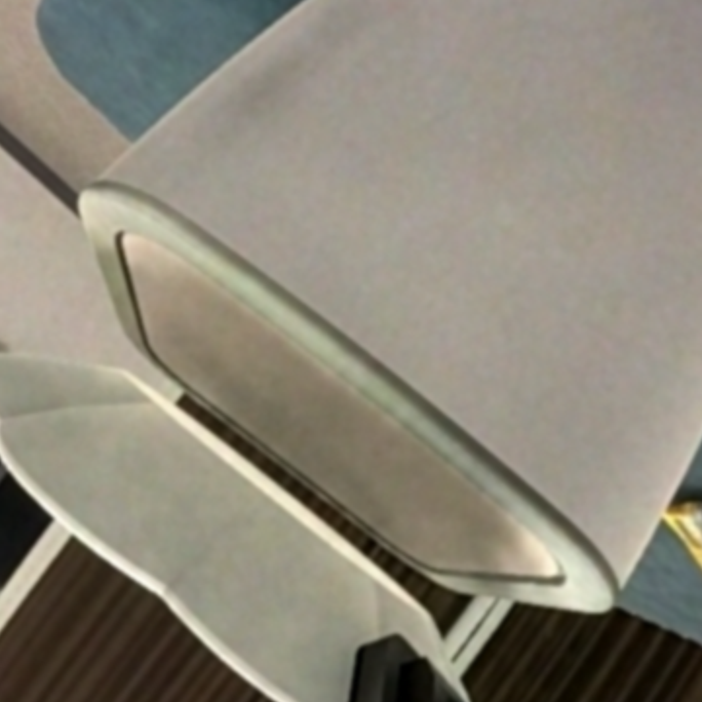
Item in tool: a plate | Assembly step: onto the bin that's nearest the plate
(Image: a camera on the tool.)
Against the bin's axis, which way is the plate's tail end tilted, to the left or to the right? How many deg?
1° left
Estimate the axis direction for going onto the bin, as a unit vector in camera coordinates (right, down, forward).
[0.60, -0.79, 0.09]
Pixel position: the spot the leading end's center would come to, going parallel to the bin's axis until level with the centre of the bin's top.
(311,445)
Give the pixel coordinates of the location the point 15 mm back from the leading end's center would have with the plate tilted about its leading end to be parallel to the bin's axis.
(240,537)
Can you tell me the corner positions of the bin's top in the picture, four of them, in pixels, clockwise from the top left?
(53,147), (663,626), (438,590), (127,349)
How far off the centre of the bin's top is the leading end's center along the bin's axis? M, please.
0.0150 m
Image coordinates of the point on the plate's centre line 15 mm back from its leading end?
(240,536)
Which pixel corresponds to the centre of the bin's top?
(312,440)
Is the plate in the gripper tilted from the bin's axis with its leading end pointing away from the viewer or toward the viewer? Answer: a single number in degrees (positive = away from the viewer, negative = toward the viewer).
-9
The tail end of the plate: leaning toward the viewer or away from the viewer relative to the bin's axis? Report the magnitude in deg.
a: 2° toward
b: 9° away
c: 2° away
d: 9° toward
b
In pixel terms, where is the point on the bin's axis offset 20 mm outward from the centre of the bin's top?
(264,503)
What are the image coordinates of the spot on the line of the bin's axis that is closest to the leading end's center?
(276,487)
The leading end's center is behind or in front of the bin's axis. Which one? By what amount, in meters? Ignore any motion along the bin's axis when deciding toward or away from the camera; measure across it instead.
Unclear from this view: somewhere between 0.0010 m in front and 0.0090 m behind. A closer look or another angle would help.
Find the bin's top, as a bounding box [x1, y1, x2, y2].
[53, 147, 663, 626]
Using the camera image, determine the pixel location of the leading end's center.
(276,490)
